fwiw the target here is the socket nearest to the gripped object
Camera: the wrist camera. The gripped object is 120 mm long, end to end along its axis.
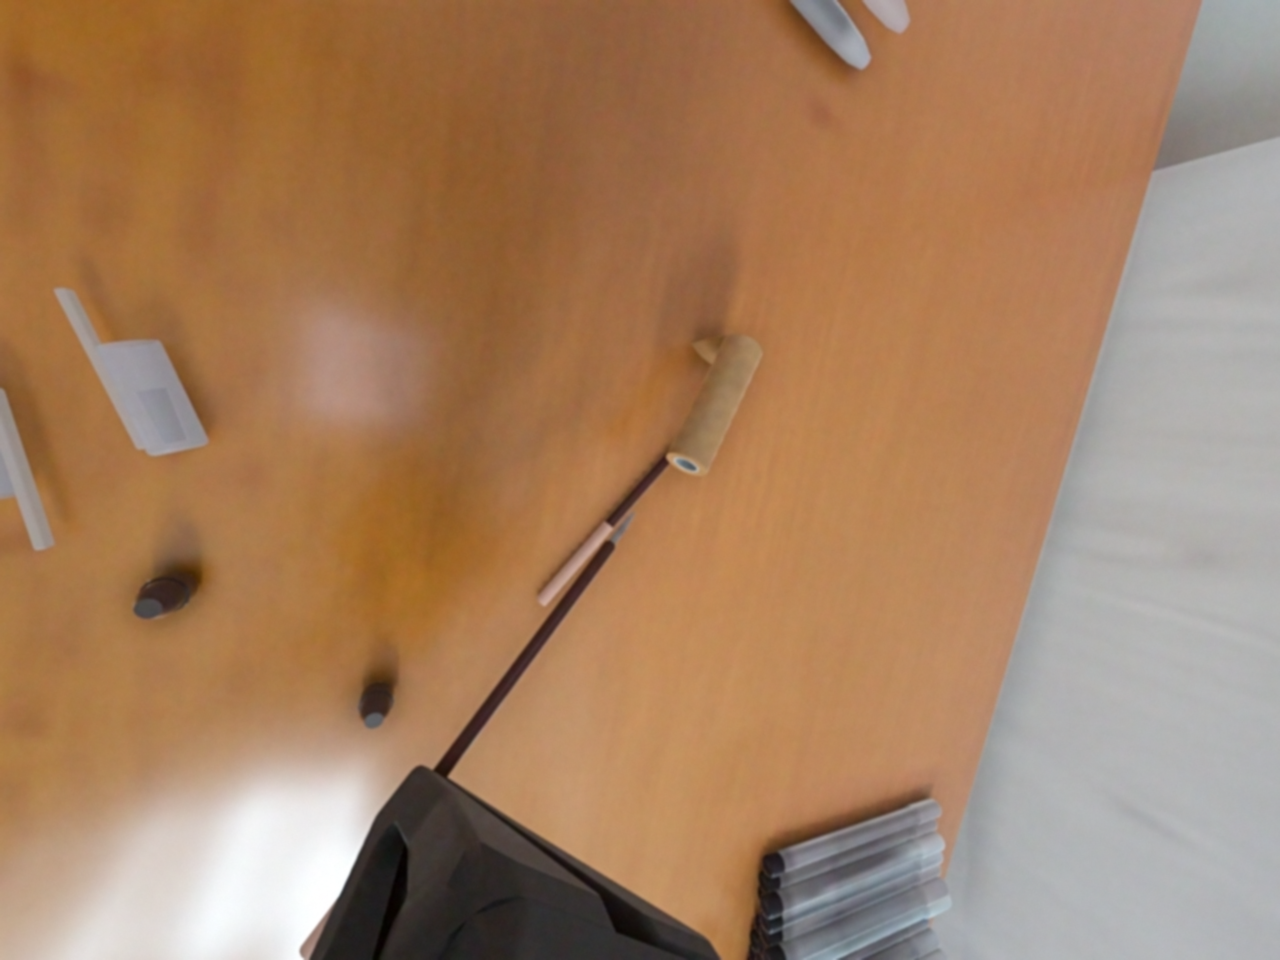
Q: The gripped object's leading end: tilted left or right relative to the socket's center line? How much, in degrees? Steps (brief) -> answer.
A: Leading end at (634, 511)
50 mm back along its center line: (521, 663)
If it were straight, that would be at (549, 680)
The difference has a component of 32.4 px left
At about 3.86 px/mm, that's 32.4 / 3.86 = 8.4 mm
Its tail end leans asin(8.4 / 50) = 10° that way, so its leading end points right
Answer: Right, 10°
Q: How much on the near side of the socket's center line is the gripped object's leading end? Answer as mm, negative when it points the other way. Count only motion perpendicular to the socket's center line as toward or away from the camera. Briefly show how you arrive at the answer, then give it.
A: Leading end at (634, 511), socket at (686, 464)
Gap along the axis ≈ 19.3 mm
Pushed straight in, it lands at (663, 455)
Its miss has a component of 1.4 px to the far side
Scale that way ≈ 1.14 px/mm
Offset = 1.4 / 1.14 = 1.2 mm
Answer: -1.2
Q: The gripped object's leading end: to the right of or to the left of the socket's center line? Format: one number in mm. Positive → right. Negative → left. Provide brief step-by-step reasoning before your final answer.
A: Leading end at (634, 511), socket at (686, 464)
Gap along the axis ≈ 19.3 mm
Pushed straight in, it lands at (663, 455)
Its miss has a component of 24.9 px left
Scale that way ≈ 3.35 px/mm
Offset = 24.9 / 3.35 = 7.4 mm
Answer: -7.4
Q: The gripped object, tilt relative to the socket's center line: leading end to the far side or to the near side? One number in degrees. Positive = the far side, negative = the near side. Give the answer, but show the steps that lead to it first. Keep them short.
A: If it were straight, the gripped object would be seen about 78° from end-on
It's seen about 77° from end-on
Its tail end leans 78 - 77 = 1° to the near side, so its leading end points to the far side
Answer: 1
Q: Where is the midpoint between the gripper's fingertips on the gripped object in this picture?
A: (410, 794)
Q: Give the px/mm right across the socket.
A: 3.4
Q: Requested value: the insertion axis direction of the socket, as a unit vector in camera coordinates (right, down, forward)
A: [0.44, -0.86, 0.27]
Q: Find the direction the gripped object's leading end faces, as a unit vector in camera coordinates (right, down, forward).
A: [0.58, -0.76, 0.28]
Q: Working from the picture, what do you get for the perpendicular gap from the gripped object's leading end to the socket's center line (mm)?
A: 7.5 mm
